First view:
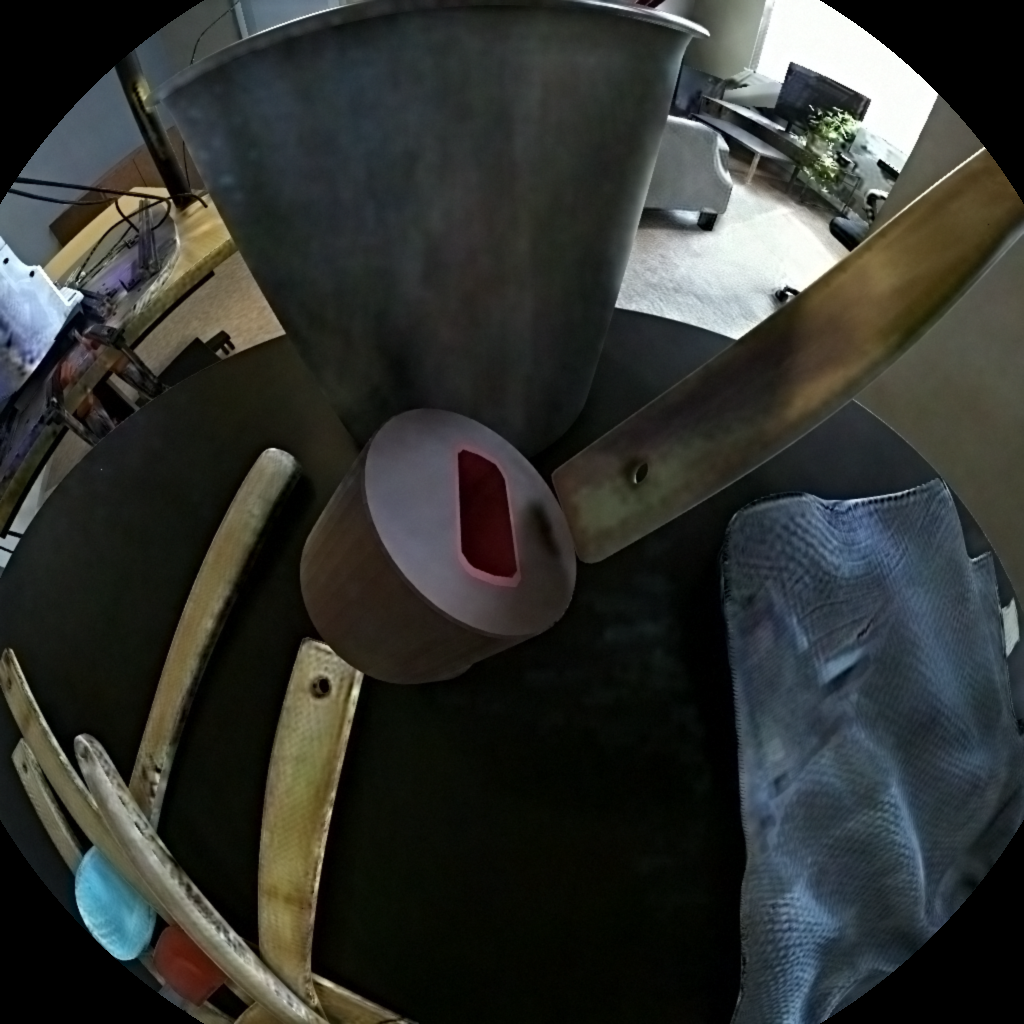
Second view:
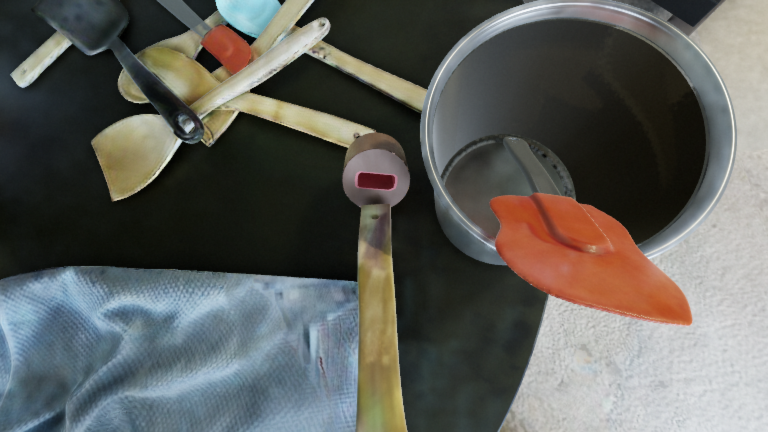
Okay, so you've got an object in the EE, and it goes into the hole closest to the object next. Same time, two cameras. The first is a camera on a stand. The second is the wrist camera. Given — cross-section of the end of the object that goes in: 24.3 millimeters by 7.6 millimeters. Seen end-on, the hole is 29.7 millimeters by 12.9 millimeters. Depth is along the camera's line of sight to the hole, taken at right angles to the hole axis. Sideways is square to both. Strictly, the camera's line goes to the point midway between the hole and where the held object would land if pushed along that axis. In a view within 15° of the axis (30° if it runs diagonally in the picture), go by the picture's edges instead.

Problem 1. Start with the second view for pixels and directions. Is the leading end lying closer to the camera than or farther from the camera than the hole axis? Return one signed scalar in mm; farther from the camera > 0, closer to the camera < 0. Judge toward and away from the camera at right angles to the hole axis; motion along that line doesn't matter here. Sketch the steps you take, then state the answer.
The second view: leading end at (375, 206), hole at (376, 181)
The first view: leading end at (570, 519), hole at (485, 509)
Let g be the gap along the axis, d the offset away from the second view's camera, and s the offset to the right in the second view
s ≈ -0.8 mm
In the second view it looks 20.4 mm out along the axis: 0.43 g + 0.9 d = 20.4
In the first view it looks 13.1 mm out along the axis: 0.79 g + 0.46 d + 0.4 s = 13.1
Solving: g = 5.2 mm, d = 20.2 mm
=> 20.2
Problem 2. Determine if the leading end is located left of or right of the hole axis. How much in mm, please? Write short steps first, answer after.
Leading end at (375, 206), hole at (376, 181)
Gap along the axis ≈ 5.2 mm
Pushed straight in, it lands at (375, 203)
Its miss has a component of 1.0 px left
Scale that way ≈ 1.25 px/mm
Offset = 1.0 / 1.25 = 0.8 mm
=> Left, 0.8 mm
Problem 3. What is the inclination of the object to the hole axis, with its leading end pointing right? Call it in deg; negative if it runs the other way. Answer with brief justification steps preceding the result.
Leading end at (375, 206)
50 mm back along its center line: (376, 243)
If it were straight, that would be at (377, 243)
The difference has a component of 0.5 px left
At about 1.48 px/mm, that's 0.5 / 1.48 = 0.3 mm
Its rear end leans asin(0.3 / 50) = 0° that way
=> 0
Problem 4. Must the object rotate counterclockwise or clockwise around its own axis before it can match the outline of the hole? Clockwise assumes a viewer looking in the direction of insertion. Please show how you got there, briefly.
Across its leading end, its midline runs from (361, 207) to (390, 206)
Matched to the hole, that would run from (361, 205) to (390, 208)
So it's rolled about 10° counterclockwise
=> Clockwise
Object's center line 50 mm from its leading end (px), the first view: (759, 383)
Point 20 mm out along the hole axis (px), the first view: (555, 451)
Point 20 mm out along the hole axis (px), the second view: (376, 193)
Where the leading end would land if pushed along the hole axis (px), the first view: (554, 529)
